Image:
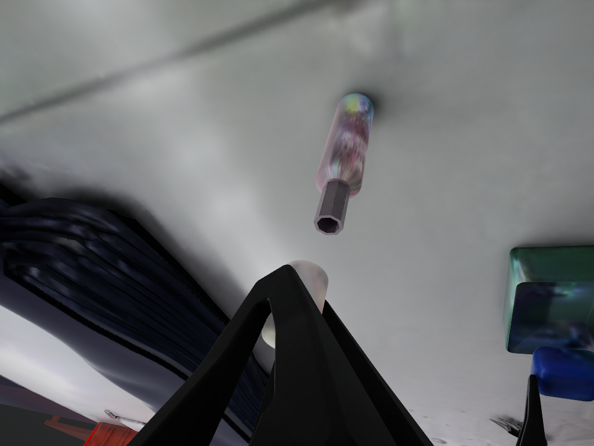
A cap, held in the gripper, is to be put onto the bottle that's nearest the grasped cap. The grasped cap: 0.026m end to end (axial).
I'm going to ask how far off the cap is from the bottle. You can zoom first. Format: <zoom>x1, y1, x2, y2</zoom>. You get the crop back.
<zoom>210, 170, 370, 330</zoom>
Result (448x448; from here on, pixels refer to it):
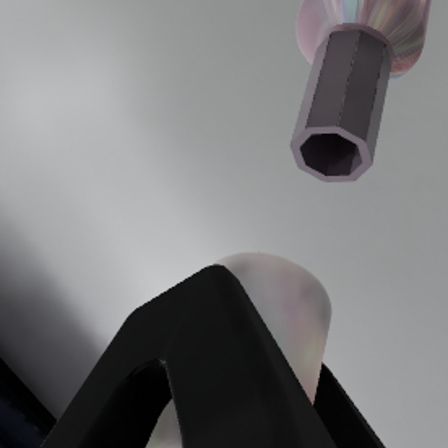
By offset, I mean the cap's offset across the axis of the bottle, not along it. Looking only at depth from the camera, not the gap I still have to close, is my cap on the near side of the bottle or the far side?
It's on the near side.
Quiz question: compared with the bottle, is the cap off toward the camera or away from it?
Toward it
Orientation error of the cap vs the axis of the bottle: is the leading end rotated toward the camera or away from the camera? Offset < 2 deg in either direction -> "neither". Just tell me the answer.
Away
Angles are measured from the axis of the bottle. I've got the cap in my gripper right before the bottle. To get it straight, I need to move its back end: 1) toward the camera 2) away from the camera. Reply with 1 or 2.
2
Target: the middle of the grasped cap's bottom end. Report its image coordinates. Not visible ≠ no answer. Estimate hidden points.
(267, 292)
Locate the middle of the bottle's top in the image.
(330, 155)
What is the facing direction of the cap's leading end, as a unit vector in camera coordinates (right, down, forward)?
[0.23, -0.67, 0.71]
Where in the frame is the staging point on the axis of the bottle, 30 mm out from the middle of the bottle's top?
(292, 318)
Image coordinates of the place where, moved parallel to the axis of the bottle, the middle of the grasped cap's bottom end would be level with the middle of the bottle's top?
(313, 117)
